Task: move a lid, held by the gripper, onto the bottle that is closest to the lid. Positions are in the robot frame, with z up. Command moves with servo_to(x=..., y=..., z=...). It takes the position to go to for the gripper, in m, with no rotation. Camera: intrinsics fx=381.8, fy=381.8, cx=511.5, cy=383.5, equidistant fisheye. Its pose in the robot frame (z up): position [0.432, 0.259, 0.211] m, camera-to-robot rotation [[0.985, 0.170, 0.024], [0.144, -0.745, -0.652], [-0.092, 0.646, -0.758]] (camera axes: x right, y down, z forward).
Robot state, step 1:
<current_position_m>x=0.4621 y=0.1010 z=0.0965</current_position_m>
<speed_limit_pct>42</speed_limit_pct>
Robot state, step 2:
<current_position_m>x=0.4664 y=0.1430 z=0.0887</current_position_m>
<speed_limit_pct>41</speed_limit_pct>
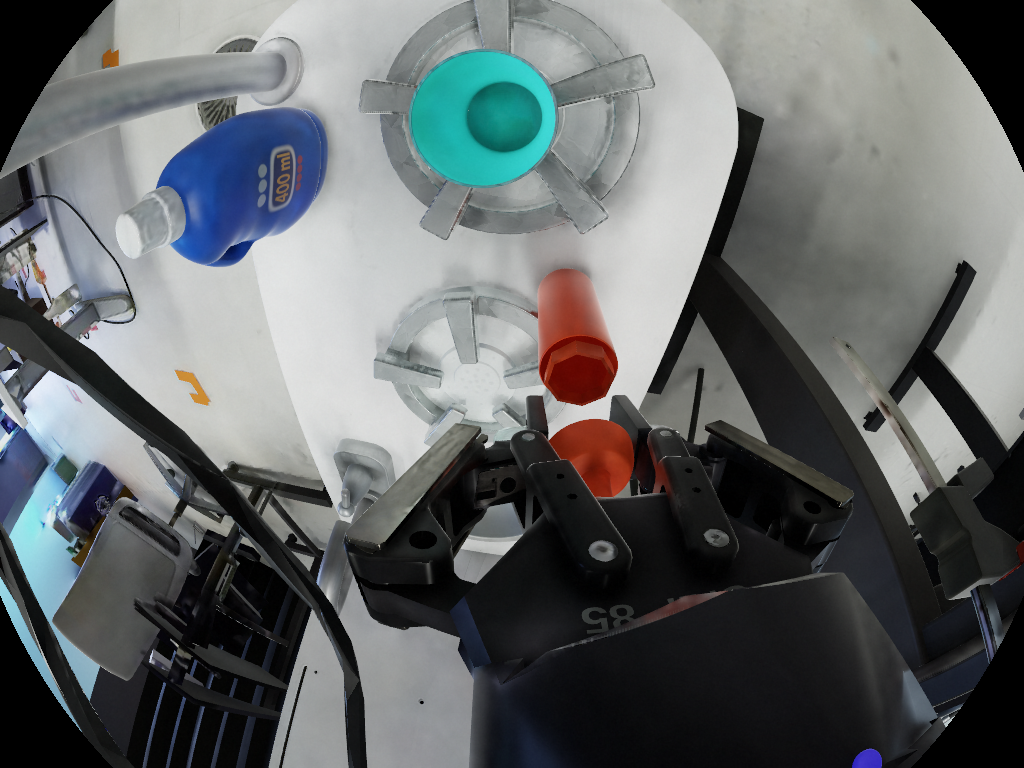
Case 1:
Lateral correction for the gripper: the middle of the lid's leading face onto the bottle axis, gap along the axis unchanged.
servo_to(x=0.4611, y=0.1545, z=0.0887)

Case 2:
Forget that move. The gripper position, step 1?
x=0.4621 y=0.1010 z=0.0965
